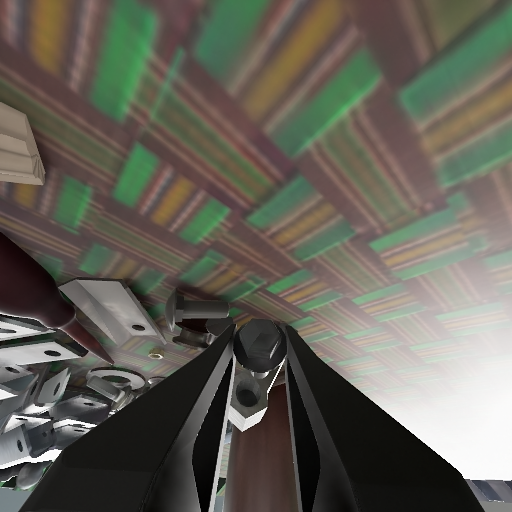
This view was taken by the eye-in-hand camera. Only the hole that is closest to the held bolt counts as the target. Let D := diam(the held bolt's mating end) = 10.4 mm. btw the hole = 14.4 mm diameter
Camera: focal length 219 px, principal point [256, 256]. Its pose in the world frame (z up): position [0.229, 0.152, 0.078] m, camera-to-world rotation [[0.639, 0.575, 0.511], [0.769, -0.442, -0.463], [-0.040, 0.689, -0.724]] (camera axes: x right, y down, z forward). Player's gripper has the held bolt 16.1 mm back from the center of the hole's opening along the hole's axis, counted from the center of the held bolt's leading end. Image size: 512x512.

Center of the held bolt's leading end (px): [259, 369]
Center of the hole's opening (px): [248, 392]
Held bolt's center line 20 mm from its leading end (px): [260, 351]
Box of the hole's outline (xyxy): [235, 378, 260, 407]
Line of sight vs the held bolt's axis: 23 deg
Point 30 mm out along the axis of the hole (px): [253, 373]
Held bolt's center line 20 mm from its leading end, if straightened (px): [264, 354]
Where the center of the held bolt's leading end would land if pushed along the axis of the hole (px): [256, 379]
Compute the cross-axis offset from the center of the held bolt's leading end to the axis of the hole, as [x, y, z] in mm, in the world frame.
[-3.1, -3.1, 6.8]
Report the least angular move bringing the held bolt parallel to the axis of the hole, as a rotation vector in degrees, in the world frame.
[2, 2, -6]
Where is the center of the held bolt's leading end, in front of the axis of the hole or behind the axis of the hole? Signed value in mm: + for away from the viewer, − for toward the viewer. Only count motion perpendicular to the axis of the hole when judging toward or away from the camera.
8
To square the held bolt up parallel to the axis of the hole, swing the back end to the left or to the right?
Right
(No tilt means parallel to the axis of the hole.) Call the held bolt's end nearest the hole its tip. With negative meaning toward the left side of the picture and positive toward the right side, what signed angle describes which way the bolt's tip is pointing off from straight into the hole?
+6°
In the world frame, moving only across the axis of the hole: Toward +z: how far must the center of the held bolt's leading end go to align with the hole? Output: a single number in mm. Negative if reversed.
7
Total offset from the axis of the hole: 8 mm
